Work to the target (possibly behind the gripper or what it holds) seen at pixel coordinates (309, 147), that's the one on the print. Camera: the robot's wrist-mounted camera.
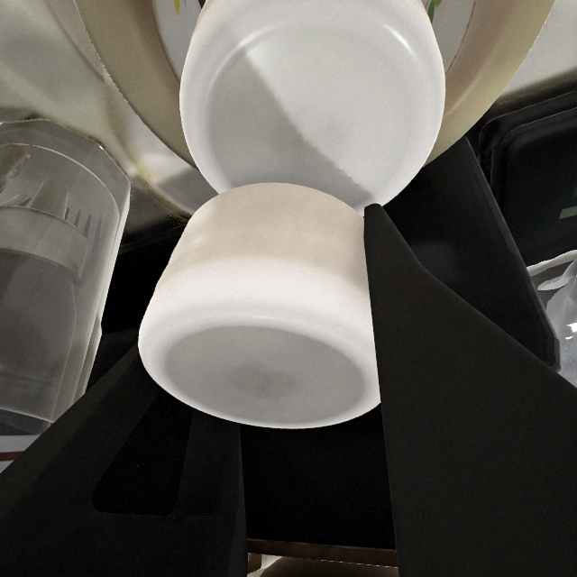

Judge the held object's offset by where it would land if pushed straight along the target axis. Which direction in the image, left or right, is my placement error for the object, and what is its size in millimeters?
Left, 6 mm

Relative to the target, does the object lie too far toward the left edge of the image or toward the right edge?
It lies too far toward the left edge.

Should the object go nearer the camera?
Yes

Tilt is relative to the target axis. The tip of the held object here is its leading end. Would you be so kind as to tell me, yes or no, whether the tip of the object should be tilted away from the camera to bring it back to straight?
No

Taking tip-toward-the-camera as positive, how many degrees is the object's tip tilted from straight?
-9.7 degrees

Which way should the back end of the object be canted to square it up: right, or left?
It should be canted right.

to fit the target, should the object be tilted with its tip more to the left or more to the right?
left

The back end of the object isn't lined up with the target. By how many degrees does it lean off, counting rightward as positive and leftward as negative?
-4.0°
